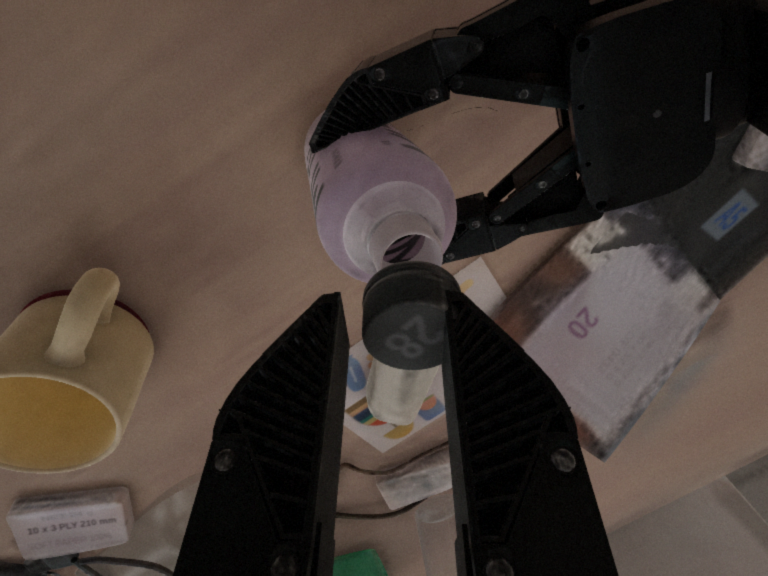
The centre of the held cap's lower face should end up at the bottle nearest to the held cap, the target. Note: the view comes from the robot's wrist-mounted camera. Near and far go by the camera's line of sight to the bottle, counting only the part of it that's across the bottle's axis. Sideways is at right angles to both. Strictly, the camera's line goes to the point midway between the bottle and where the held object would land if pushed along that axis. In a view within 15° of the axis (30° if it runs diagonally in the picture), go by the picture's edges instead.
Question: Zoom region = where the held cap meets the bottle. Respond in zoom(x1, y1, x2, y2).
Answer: zoom(290, 190, 500, 400)
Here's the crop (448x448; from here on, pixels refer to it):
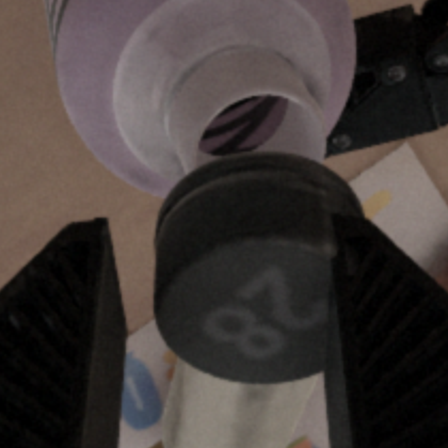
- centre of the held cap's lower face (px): (260, 232)
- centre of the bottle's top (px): (258, 153)
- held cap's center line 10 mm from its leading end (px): (262, 280)
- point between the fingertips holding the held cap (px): (260, 266)
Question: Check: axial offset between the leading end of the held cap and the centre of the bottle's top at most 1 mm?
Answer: no
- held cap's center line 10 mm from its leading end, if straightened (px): (278, 271)
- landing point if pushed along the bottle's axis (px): (225, 161)
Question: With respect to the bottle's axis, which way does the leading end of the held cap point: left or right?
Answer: right
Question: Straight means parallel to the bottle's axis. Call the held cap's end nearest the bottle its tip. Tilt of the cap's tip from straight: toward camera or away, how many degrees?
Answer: Toward, 3°
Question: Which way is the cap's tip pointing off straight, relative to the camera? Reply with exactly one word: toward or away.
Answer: toward
